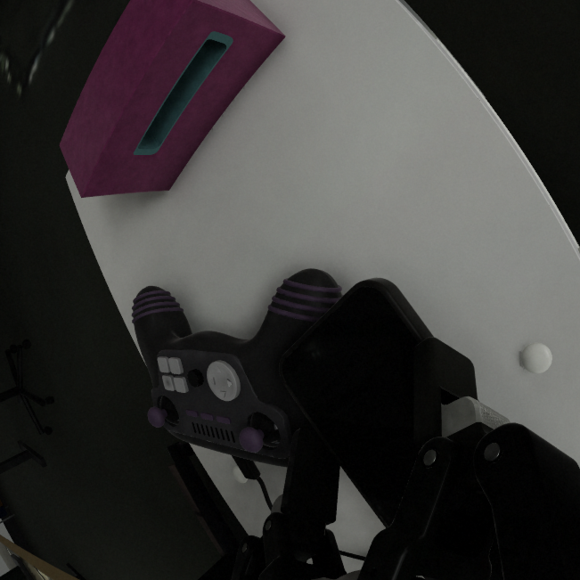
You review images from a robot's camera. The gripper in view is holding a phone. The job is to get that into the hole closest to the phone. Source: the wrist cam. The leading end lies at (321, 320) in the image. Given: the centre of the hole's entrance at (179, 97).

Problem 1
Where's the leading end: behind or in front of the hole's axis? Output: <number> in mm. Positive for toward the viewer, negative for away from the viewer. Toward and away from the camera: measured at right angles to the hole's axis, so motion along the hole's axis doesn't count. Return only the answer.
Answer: +8
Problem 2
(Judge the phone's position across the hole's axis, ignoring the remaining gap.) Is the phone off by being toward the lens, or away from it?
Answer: Toward the lens, 8 mm.
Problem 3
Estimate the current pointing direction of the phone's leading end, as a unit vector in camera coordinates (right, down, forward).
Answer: [-0.57, -0.81, 0.11]
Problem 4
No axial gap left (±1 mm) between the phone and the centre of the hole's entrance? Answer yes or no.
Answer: no
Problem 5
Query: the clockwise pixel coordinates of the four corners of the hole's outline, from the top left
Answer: (208, 38), (229, 45), (157, 149), (137, 148)
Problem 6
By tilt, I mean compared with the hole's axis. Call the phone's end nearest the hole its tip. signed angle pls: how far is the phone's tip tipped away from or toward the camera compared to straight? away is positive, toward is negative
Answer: +5°
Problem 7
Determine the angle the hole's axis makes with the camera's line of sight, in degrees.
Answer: 48 degrees
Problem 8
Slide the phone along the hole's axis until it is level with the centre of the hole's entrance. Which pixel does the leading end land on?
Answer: (169, 92)
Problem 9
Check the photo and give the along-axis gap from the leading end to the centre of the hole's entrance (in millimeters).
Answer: 136 mm
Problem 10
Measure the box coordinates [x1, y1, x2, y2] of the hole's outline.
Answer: [137, 38, 229, 149]
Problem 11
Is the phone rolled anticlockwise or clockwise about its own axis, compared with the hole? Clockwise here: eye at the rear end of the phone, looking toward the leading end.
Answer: anticlockwise
